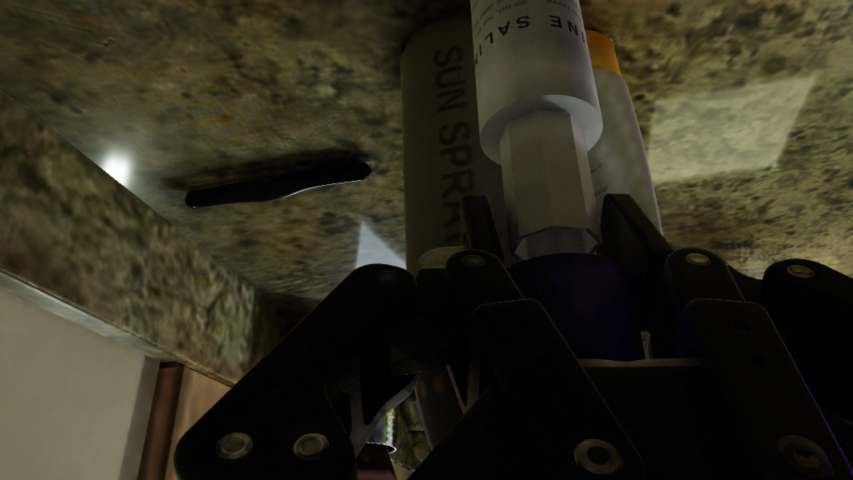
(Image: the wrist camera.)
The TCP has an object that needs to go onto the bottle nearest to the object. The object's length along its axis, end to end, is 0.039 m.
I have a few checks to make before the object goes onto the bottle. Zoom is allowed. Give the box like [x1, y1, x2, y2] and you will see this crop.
[440, 190, 660, 410]
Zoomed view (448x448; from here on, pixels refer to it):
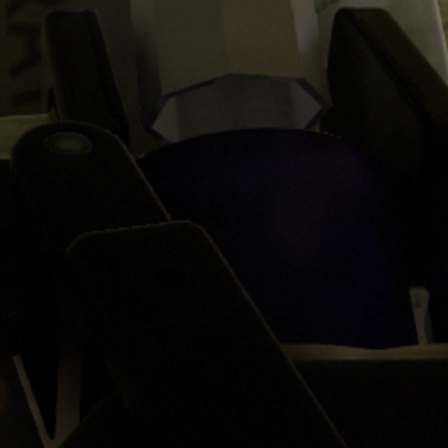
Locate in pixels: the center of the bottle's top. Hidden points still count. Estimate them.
(235, 117)
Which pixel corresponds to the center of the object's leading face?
(241, 197)
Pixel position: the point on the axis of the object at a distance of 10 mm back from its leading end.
(250, 271)
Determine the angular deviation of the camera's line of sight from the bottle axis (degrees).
64
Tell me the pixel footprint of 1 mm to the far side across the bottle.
3.5
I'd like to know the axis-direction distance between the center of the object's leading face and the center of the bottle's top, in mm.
10.2
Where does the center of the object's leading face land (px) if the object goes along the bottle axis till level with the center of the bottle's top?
(231, 124)
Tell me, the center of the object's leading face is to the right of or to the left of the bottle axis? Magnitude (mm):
0.5 mm left
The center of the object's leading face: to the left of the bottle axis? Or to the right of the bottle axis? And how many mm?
0.5 mm left
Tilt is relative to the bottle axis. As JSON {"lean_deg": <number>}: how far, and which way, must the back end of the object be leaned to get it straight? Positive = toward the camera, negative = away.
{"lean_deg": -5}
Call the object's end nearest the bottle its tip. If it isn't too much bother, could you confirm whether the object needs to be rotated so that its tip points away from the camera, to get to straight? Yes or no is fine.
No
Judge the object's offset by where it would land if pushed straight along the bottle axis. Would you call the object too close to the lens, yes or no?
No
